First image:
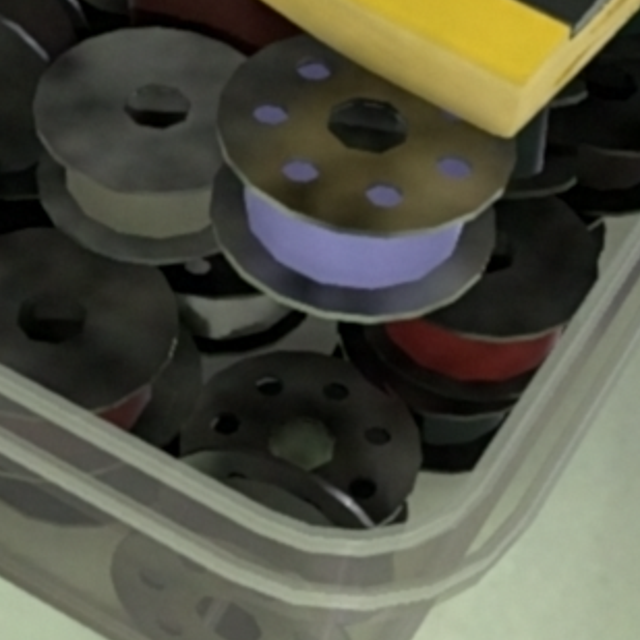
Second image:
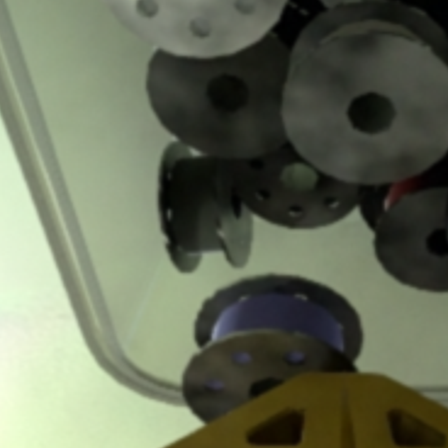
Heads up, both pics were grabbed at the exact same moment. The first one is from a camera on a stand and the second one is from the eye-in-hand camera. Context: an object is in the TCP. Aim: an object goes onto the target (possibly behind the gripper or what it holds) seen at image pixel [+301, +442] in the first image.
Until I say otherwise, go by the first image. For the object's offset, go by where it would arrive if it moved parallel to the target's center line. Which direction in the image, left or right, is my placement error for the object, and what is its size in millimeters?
Right, 1.2 mm
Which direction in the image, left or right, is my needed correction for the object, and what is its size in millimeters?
Left, 1.2 mm
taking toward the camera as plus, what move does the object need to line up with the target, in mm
-1.0 mm
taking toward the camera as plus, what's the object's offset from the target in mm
+1.0 mm
